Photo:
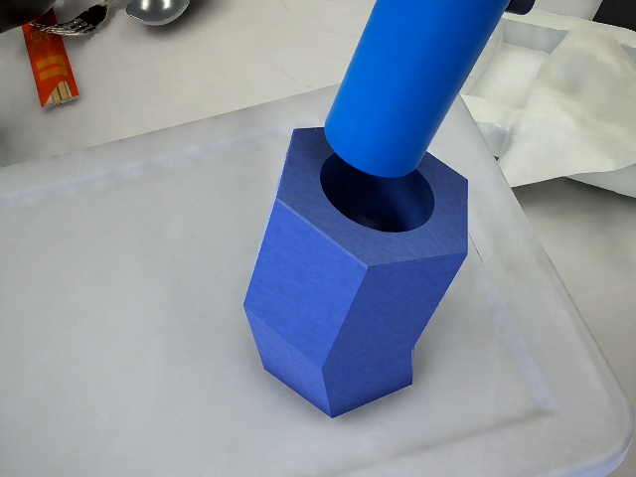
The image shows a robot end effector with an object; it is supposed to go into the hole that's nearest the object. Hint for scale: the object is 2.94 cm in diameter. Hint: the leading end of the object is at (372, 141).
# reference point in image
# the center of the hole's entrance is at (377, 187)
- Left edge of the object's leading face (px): (325, 119)
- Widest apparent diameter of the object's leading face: 103 px
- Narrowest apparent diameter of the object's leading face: 62 px
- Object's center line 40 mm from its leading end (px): (429, 25)
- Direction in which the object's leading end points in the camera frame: [-0.31, 0.64, 0.70]
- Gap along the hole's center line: 0.0086 m
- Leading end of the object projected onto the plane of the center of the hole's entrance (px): (363, 163)
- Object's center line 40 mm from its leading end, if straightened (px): (420, 21)

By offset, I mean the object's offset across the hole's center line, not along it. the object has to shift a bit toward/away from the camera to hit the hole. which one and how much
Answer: toward, 8.1 mm

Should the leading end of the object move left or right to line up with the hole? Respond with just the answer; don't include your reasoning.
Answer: Right
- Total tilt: 4°
